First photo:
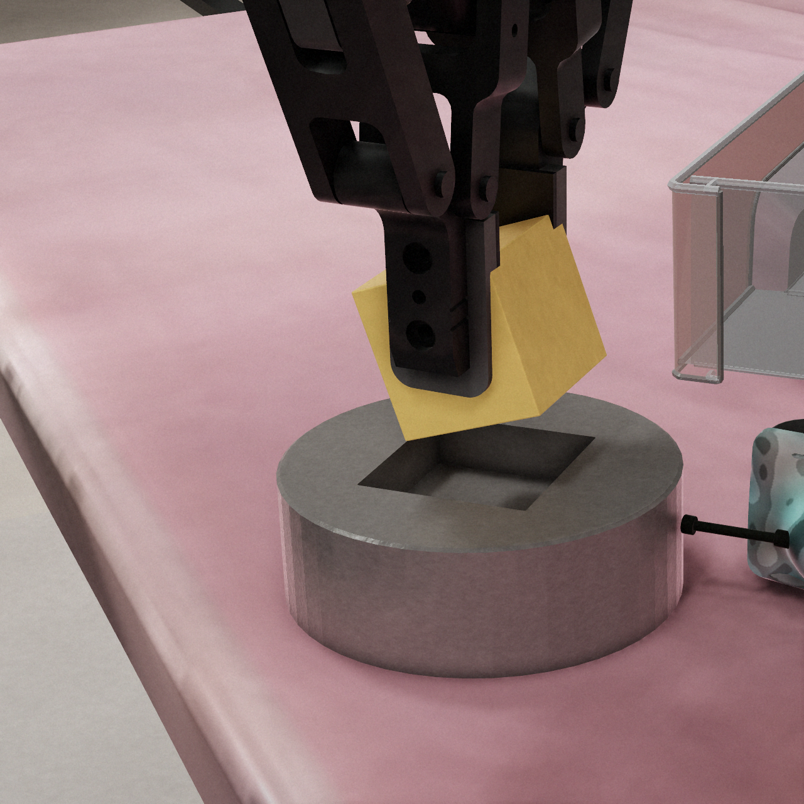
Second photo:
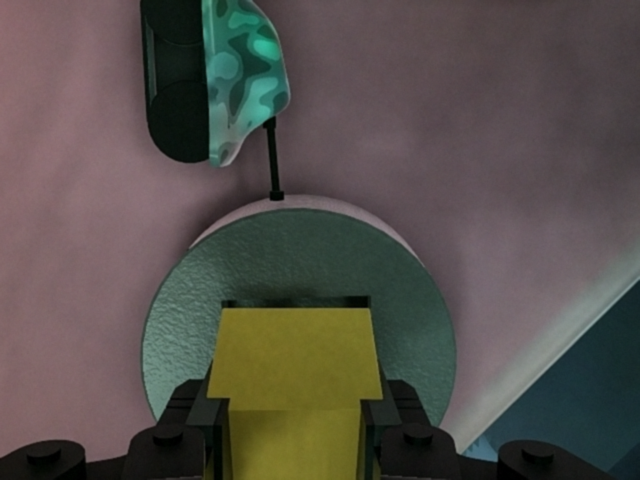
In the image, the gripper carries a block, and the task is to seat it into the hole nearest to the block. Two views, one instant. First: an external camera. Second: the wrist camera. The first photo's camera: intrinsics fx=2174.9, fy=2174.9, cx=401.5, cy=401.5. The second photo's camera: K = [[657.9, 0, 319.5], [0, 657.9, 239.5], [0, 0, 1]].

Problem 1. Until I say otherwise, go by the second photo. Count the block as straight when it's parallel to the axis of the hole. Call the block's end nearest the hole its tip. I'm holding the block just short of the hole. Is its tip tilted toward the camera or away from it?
Toward the camera.
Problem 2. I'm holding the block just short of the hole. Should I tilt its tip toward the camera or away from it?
Away from the camera.
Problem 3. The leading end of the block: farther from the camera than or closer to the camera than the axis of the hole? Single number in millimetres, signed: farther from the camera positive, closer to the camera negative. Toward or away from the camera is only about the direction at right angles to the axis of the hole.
-7
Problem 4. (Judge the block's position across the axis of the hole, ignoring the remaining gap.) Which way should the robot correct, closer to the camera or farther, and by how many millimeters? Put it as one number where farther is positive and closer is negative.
+7 mm
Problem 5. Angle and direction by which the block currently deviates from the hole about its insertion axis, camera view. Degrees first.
2° clockwise
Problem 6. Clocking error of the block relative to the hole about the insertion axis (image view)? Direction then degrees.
CW 2 deg
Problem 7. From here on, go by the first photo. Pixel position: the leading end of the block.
(507, 398)
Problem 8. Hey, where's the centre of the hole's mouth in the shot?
(478, 460)
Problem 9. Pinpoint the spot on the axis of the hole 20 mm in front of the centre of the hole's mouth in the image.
(475, 372)
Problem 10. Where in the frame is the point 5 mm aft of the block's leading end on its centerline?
(499, 376)
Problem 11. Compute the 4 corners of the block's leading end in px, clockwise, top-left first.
(405, 441), (478, 381), (607, 355), (540, 416)
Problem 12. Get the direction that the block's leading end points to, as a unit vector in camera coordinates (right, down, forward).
[0.33, 0.92, 0.22]
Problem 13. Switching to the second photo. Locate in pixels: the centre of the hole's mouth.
(298, 365)
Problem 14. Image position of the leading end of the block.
(296, 361)
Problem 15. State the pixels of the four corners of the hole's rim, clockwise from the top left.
(221, 300), (371, 295), (373, 427), (229, 432)
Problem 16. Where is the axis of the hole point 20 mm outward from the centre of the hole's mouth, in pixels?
(297, 396)
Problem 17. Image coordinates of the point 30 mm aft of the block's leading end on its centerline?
(295, 457)
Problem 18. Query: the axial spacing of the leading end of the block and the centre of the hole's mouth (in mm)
15 mm
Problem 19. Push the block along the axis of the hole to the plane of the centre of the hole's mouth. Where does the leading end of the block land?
(297, 340)
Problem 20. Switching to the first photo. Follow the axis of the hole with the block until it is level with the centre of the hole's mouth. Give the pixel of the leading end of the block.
(509, 465)
